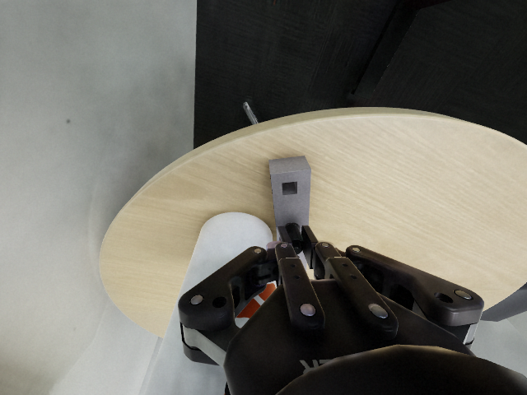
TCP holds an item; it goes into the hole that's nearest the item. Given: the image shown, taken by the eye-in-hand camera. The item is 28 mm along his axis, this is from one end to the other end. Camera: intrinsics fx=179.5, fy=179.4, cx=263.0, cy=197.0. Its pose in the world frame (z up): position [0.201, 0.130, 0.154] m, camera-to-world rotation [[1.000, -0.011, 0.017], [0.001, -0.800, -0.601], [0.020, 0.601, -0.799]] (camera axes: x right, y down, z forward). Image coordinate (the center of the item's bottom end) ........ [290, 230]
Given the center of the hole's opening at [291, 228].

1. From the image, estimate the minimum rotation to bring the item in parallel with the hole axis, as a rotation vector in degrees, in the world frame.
[7, 0, 0]
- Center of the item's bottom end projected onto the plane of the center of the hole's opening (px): [290, 226]
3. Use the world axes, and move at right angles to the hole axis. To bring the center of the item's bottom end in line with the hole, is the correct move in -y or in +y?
-y
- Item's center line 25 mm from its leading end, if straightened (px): [295, 251]
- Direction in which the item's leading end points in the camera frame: [-0.02, -0.50, 0.87]
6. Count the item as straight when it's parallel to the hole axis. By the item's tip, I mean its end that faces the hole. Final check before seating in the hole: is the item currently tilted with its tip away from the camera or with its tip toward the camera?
It is tilted with its tip 7° away from the camera.
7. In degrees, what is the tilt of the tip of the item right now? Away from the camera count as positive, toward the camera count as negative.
+7°
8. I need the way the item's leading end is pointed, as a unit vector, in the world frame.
[0.01, -0.12, -0.99]
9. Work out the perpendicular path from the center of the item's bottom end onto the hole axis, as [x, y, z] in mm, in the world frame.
[1.3, -3.8, 0.0]
